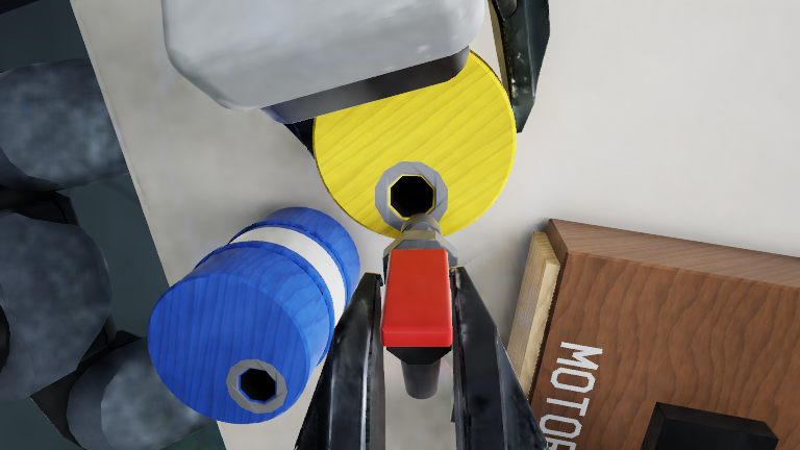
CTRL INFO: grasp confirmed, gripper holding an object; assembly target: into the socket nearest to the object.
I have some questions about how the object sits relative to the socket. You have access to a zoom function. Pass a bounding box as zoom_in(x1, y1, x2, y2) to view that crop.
zoom_in(350, 140, 520, 310)
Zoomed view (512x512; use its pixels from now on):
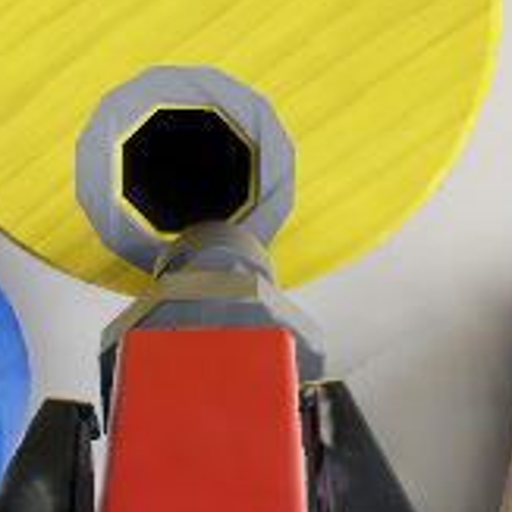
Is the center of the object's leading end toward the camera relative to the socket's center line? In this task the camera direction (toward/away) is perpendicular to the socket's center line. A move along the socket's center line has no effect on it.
no
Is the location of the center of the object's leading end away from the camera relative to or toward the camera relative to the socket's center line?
away
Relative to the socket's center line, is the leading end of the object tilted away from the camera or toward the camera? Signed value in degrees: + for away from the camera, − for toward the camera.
-9.3
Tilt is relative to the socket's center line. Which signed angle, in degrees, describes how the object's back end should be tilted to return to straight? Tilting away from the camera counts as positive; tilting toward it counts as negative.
-9.3°
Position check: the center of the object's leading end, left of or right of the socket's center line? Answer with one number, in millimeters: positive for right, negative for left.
6
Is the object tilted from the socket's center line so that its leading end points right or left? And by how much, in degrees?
left, 7.7°
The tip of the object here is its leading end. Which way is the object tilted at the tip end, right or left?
Left
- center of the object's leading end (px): (215, 261)
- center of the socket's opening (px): (184, 175)
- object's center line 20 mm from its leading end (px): (212, 371)
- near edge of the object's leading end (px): (233, 218)
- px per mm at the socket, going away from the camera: 9.6
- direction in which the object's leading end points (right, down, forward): [0.05, -0.48, 0.88]
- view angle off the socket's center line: 15.4°
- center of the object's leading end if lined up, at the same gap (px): (180, 185)
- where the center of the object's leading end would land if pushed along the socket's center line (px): (218, 250)
